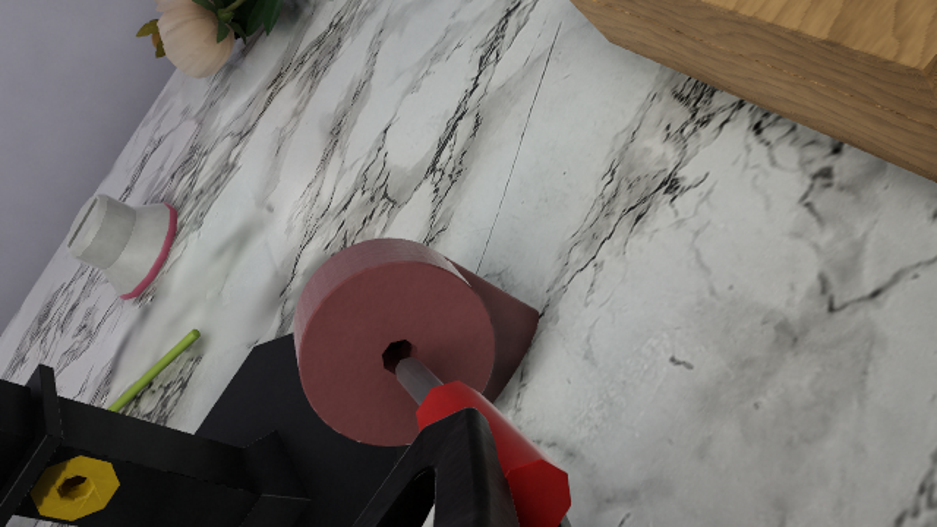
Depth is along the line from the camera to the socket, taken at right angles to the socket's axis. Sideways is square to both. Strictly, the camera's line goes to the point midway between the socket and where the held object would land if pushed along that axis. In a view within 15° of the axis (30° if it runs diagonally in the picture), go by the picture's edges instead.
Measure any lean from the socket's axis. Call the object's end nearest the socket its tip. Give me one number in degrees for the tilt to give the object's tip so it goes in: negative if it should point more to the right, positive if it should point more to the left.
-7°

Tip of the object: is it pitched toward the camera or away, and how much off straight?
Away, 2°

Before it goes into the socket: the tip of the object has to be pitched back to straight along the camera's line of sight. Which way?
Toward the lens

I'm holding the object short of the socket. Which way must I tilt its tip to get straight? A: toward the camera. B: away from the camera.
A
